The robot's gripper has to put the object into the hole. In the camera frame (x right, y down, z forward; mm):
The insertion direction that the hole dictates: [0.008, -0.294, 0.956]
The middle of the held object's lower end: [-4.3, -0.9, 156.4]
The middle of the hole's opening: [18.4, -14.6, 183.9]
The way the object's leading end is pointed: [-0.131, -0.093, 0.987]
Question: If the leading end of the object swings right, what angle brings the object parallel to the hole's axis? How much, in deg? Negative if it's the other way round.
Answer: 8
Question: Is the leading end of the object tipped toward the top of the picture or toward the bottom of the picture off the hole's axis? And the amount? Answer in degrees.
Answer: Down, 12°
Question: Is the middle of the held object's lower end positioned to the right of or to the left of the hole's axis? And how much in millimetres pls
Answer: Left, 22.5 mm
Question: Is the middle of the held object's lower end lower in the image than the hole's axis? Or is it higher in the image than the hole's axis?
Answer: Lower
